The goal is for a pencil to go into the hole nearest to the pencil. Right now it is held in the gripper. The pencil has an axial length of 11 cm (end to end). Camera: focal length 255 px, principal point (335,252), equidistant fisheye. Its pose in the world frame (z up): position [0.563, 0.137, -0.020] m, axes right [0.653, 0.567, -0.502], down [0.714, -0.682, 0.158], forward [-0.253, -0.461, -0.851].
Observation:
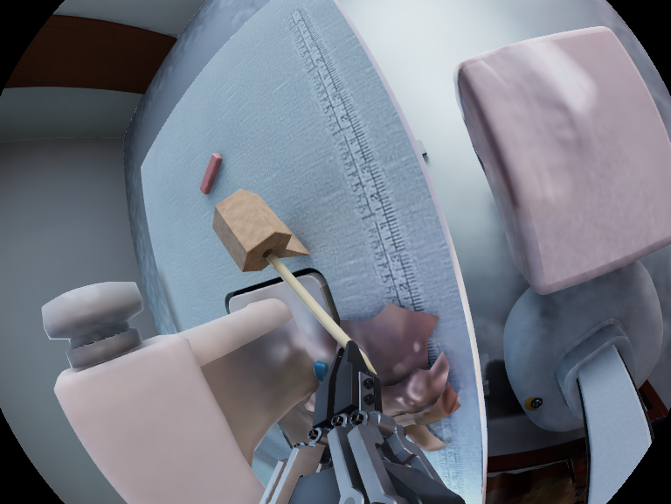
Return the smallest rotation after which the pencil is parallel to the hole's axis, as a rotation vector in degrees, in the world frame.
[0, -1, -1]
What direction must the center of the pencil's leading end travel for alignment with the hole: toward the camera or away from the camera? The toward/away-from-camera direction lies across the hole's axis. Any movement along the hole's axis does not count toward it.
toward
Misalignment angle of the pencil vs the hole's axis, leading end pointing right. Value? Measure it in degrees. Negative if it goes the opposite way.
-1.4
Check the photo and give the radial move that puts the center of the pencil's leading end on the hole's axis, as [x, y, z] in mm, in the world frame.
[0.0, 4.3, 5.3]
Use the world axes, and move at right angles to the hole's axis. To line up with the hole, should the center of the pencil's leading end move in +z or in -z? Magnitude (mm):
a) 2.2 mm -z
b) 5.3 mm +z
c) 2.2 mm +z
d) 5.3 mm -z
b
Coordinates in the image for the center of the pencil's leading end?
(270,256)
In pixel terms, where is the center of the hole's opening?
(267,253)
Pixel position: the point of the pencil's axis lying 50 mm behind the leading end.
(315,309)
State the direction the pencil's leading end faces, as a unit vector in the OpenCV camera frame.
[-0.67, -0.70, 0.24]
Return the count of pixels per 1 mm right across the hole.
1.4
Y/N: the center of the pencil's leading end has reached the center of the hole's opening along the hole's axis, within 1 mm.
yes
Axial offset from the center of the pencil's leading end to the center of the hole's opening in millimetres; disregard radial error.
0.5 mm
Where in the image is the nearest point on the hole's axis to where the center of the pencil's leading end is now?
(267,253)
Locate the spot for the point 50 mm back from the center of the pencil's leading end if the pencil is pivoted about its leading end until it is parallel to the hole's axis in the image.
(314,310)
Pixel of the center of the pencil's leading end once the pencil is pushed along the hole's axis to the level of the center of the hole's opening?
(270,256)
